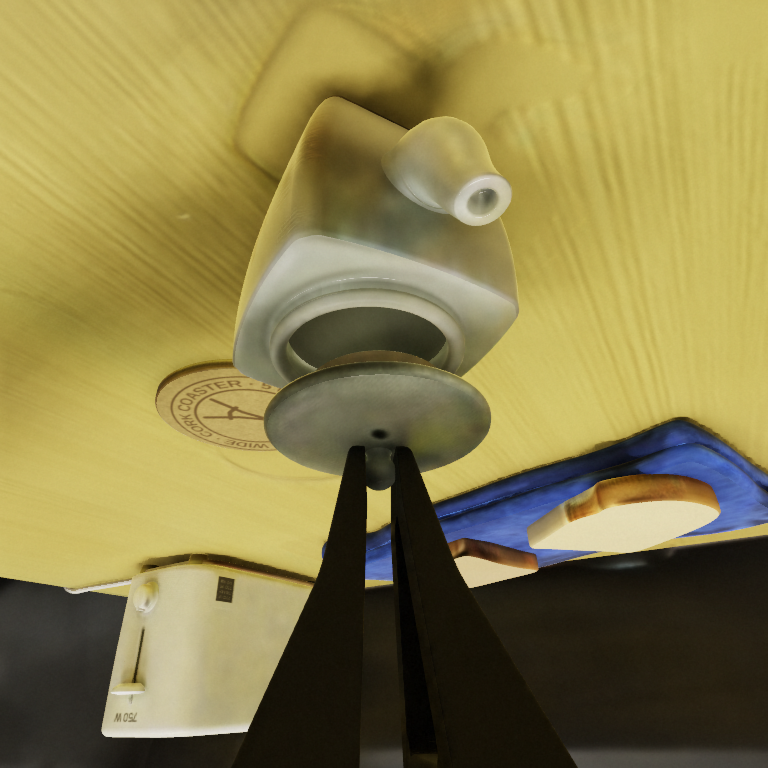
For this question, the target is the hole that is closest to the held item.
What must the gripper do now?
Shift the held item 2.0 mm left and 8.9 mm closer to the camera. Then guide it straight in.
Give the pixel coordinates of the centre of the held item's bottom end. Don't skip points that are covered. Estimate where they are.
(377, 391)
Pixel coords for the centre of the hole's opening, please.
(368, 361)
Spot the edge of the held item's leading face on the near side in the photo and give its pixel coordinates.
(376, 348)
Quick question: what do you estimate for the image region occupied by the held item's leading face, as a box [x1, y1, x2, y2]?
[305, 348, 447, 424]
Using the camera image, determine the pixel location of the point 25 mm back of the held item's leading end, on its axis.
(379, 481)
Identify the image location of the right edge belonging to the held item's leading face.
(447, 389)
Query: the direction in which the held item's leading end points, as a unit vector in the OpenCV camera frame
[-0.03, -0.84, 0.54]
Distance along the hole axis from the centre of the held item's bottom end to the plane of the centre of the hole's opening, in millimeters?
3.2 mm
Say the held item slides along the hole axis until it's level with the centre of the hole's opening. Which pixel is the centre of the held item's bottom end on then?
(376, 380)
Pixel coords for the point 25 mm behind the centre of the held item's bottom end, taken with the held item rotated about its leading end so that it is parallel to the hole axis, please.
(378, 482)
